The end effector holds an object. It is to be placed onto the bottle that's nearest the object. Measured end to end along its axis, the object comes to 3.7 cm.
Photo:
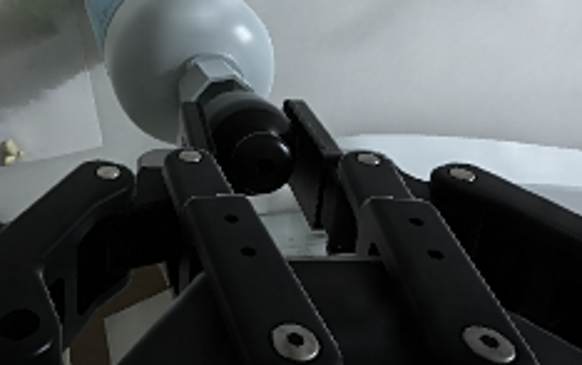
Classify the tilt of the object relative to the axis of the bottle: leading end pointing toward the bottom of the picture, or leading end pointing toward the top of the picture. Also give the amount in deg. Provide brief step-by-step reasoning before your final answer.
Leading end at (237, 133)
30 mm back along its center line: (258, 159)
If it were straight, that would be at (274, 182)
The difference has a component of 22.6 px toward the top of the picture
At about 3.39 px/mm, that's 22.6 / 3.39 = 6.7 mm
Its tail end leans asin(6.7 / 30) = 13° that way, so its leading end points toward the bottom of the picture
Answer: 13° down
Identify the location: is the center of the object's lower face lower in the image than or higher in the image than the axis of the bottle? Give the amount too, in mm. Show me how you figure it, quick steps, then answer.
Leading end at (237, 133), bottle at (223, 106)
Gap along the axis ≈ 7.3 mm
Pushed straight on, it lands at (229, 123)
Its miss has a component of 17.8 px toward the bottom of the picture
Scale that way ≈ 2.84 px/mm
Offset = 17.8 / 2.84 = 6.3 mm
Answer: 6.3 mm lower
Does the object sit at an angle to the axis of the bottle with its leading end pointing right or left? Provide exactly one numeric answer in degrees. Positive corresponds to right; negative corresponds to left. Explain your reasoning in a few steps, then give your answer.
Leading end at (237, 133)
30 mm back along its center line: (258, 159)
If it were straight, that would be at (274, 182)
The difference has a component of 15.6 px left
At about 3.65 px/mm, that's 15.6 / 3.65 = 4.3 mm
Its tail end leans asin(4.3 / 30) = 8° that way, so its leading end points right
Answer: 8
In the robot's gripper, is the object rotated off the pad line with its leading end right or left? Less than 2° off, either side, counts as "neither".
neither
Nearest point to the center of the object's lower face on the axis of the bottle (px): (230, 115)
